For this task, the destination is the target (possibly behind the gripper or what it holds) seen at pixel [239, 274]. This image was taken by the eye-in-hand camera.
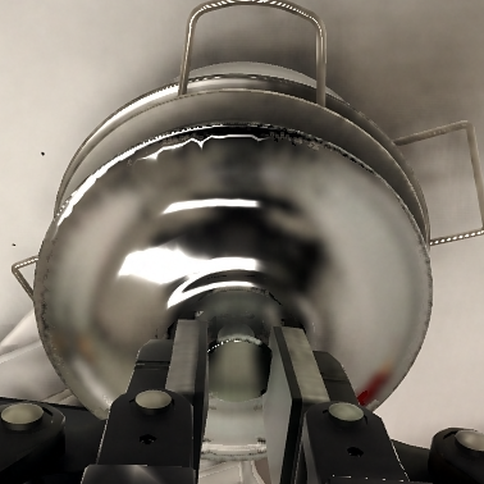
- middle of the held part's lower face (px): (235, 317)
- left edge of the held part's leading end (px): (34, 307)
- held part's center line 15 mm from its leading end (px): (236, 354)
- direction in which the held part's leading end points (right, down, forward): [-0.04, -0.50, 0.86]
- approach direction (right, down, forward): [0.03, -0.59, 0.81]
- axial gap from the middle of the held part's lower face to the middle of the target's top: 16.4 mm
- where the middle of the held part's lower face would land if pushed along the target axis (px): (238, 278)
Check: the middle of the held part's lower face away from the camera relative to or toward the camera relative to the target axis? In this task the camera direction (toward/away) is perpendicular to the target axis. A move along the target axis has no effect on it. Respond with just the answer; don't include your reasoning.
away
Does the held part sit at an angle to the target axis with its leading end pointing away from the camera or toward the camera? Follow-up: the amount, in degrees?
away, 6°
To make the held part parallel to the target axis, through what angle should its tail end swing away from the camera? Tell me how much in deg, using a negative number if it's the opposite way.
+6
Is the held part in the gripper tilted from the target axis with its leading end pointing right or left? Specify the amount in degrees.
left, 3°
